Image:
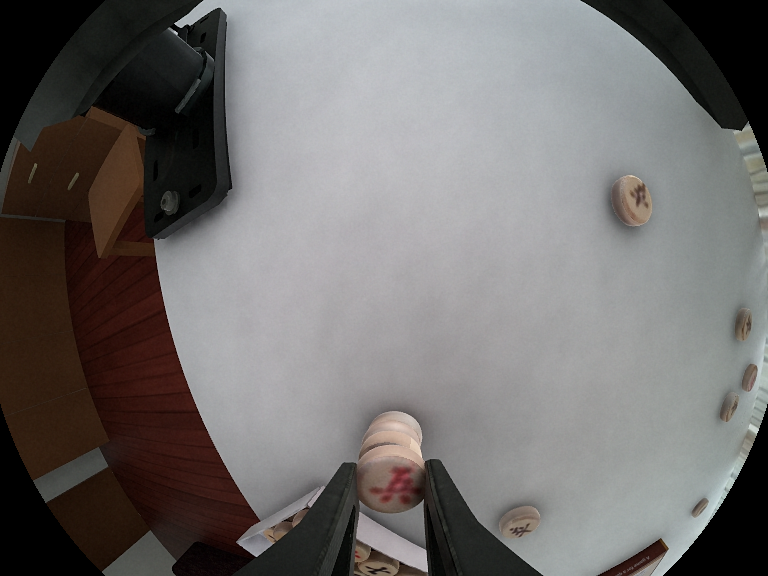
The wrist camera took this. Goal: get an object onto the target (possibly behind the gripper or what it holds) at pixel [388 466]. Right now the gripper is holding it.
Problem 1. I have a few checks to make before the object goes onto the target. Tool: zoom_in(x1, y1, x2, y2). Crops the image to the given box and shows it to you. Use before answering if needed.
zoom_in(320, 390, 480, 550)
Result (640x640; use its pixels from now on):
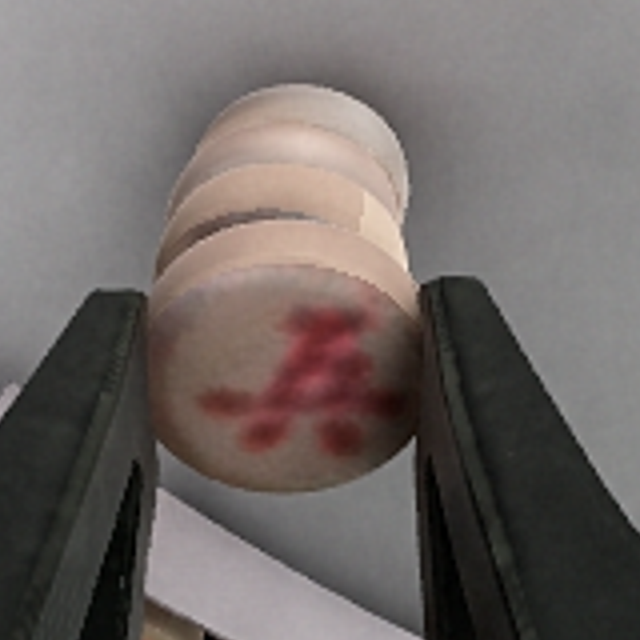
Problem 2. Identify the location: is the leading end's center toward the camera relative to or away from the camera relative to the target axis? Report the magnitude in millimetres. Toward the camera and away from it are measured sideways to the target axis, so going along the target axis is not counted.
toward, 5.9 mm
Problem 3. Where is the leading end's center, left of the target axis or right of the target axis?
right
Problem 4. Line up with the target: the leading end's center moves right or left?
left
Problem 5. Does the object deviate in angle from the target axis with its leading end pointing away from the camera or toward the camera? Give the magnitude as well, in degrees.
away, 12°
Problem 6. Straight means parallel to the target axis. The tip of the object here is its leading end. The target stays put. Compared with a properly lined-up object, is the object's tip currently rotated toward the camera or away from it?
The tip is rotated 12° away from the camera.
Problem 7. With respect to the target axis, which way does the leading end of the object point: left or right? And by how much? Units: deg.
left, 4°
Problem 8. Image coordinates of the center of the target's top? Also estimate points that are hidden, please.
(275, 307)
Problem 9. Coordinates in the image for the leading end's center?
(285, 334)
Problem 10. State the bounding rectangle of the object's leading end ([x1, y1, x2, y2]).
[143, 213, 427, 441]
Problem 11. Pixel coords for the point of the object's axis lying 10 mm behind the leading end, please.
(284, 389)
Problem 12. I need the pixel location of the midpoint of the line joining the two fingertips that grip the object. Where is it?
(285, 324)
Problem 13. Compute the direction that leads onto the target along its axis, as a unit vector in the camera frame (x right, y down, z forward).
[0.14, -0.05, 0.99]
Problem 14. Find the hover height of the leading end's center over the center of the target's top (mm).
10.6 mm
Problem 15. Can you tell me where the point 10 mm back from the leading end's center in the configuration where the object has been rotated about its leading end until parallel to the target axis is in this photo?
(271, 406)
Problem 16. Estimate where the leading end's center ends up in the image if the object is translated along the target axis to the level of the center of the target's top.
(298, 268)
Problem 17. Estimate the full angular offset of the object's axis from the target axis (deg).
13°
